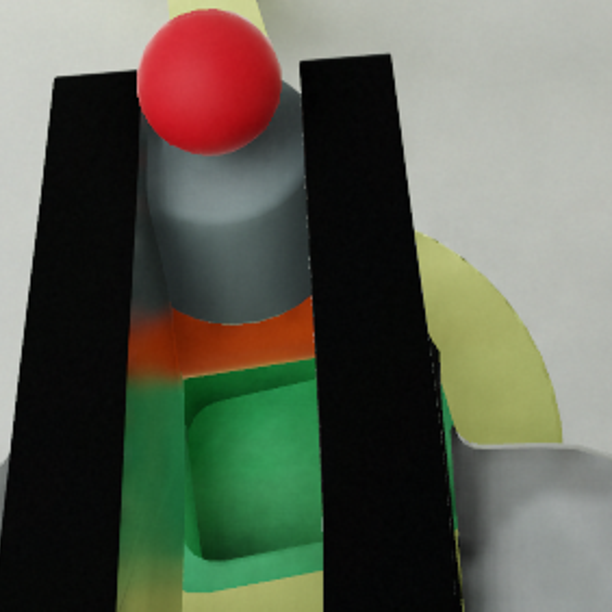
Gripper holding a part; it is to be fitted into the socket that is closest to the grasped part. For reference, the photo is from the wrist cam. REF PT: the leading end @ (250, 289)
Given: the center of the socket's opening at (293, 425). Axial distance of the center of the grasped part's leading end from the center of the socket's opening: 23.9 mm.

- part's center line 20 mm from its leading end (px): (220, 135)
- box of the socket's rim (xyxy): [157, 297, 449, 572]
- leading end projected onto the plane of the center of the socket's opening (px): (291, 422)
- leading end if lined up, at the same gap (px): (251, 292)

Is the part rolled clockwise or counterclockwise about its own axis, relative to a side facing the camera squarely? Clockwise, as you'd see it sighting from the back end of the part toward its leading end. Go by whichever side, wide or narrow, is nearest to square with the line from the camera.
clockwise

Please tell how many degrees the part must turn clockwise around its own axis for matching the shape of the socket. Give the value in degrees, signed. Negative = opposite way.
-2

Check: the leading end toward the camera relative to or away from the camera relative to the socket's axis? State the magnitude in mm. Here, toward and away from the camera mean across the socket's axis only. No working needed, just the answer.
0.4 mm away

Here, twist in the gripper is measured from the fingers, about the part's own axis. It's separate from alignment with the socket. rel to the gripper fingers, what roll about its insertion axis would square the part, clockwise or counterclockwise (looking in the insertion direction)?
clockwise

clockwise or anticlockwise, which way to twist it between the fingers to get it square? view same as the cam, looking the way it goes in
clockwise

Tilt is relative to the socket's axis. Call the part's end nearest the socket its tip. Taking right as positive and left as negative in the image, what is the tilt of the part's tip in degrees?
-3°
